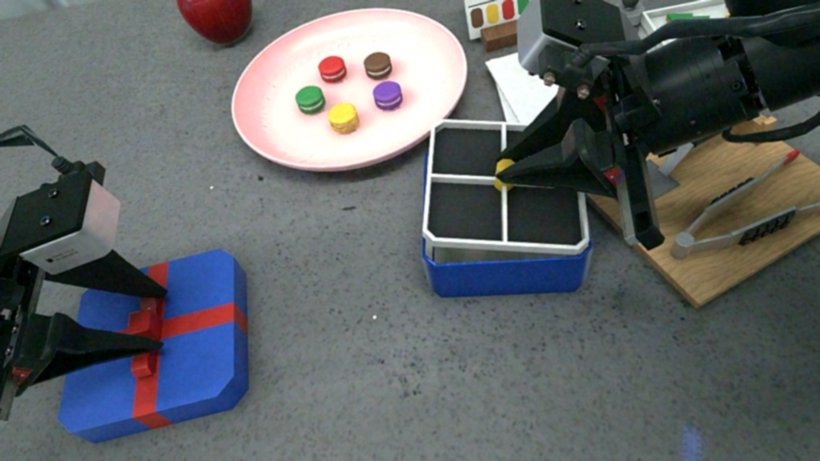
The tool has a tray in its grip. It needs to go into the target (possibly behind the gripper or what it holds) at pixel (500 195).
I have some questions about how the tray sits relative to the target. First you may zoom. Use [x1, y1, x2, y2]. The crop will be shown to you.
[350, 50, 650, 350]
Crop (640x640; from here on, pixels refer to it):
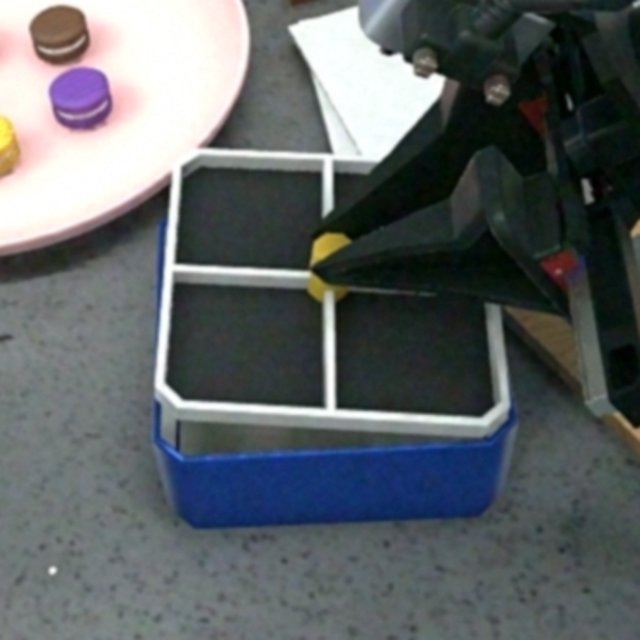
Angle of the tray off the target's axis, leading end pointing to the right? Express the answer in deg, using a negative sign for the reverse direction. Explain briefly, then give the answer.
Leading end at (326, 291)
20 mm back along its center line: (333, 254)
If it were straight, that would be at (325, 252)
The difference has a component of 7.9 px to the right
At about 3.11 px/mm, that's 7.9 / 3.11 = 2.5 mm
Its tail end leans asin(2.5 / 20) = 7° that way, so its leading end points to the left
Answer: -7
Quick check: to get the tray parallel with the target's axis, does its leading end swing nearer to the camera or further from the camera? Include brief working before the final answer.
Leading end at (326, 291)
20 mm back along its center line: (333, 254)
If it were straight, that would be at (325, 252)
The difference has a component of 2.5 px nearer to the camera
At about 2.28 px/mm, that's 2.5 / 2.28 = 1.1 mm
Its tail end leans asin(1.1 / 20) = 3° that way, so its leading end points further from the camera
Answer: Nearer
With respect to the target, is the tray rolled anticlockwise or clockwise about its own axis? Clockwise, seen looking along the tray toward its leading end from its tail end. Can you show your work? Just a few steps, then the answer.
Across its leading end, its midline runs from (165, 283) to (490, 300)
Matched to the target, that would run from (165, 290) to (489, 292)
So it's rolled about 3° clockwise
Answer: Clockwise
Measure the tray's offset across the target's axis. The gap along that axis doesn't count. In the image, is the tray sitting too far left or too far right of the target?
Right
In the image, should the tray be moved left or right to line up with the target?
Left
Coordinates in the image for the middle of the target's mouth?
(321, 312)
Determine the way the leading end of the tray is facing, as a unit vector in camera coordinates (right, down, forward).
[0.03, 0.54, 0.84]
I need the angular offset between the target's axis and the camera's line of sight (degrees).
39°
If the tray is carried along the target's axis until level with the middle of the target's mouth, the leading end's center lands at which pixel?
(326, 313)
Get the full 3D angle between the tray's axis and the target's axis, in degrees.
8°
